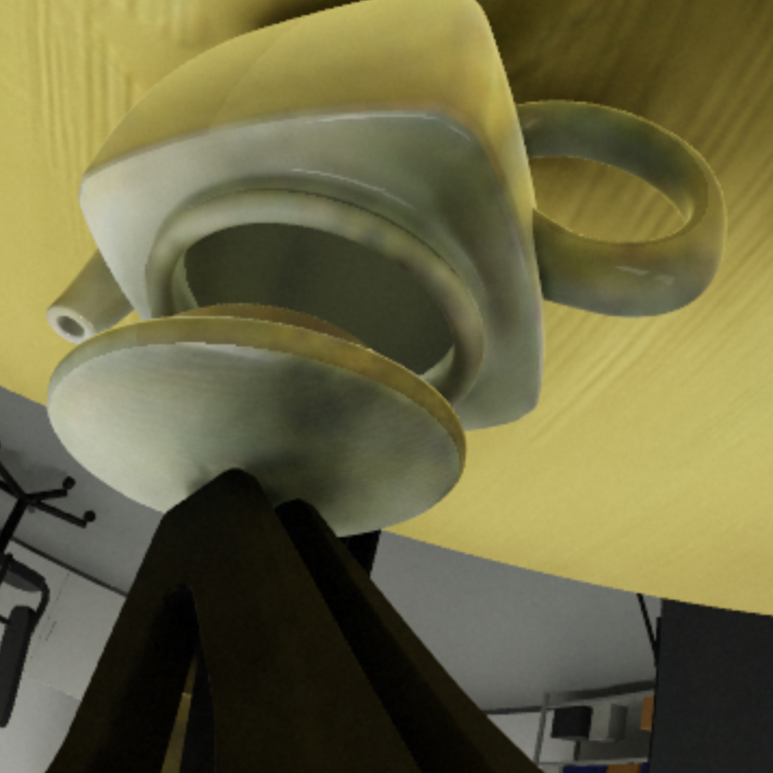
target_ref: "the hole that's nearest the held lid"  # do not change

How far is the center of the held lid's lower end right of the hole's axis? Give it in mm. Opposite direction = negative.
-3.2

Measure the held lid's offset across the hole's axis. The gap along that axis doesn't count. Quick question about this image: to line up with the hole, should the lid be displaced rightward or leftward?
It should be displaced rightward.

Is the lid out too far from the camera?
Yes

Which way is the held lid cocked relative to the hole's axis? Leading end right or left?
left

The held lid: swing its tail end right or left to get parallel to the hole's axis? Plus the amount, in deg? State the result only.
9 degrees left
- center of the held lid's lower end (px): [263, 385]
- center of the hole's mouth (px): [303, 343]
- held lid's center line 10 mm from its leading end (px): [252, 447]
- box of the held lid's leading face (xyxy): [137, 300, 393, 446]
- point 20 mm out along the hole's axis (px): [258, 471]
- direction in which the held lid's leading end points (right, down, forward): [0.11, -0.73, 0.67]
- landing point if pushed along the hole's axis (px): [270, 365]
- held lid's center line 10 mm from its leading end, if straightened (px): [241, 444]
